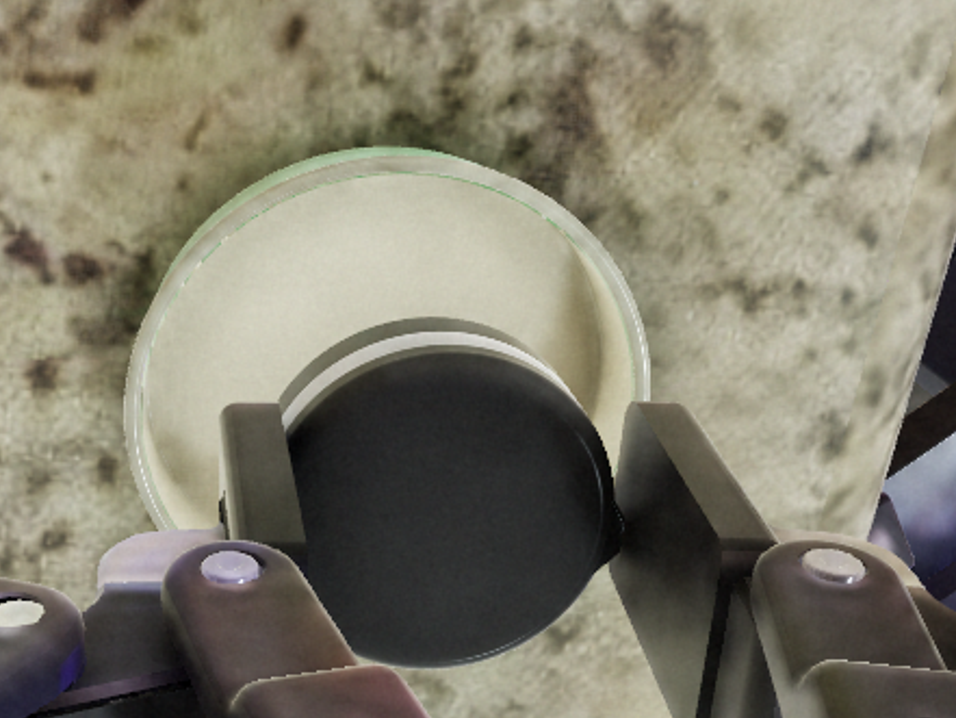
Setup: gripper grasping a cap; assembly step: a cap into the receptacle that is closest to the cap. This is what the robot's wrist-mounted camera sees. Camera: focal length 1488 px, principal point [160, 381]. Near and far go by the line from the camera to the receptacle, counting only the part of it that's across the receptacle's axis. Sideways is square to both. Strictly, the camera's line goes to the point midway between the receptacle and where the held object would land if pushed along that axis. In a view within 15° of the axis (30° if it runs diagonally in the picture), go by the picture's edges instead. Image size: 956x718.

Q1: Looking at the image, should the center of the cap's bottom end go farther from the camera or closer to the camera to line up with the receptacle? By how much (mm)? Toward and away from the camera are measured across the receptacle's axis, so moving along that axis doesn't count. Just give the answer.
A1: 5.4 mm farther
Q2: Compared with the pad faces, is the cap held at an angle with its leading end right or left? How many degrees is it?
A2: 1° left
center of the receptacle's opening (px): [387, 416]
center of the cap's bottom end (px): [418, 471]
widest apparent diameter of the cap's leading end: 334 px
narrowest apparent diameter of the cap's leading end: 294 px
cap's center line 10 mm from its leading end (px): [434, 508]
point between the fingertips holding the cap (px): [434, 478]
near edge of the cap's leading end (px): [362, 328]
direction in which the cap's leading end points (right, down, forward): [-0.02, -0.37, 0.93]
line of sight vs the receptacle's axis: 25°
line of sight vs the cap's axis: 28°
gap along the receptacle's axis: 29.0 mm
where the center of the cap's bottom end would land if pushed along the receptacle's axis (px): [382, 381]
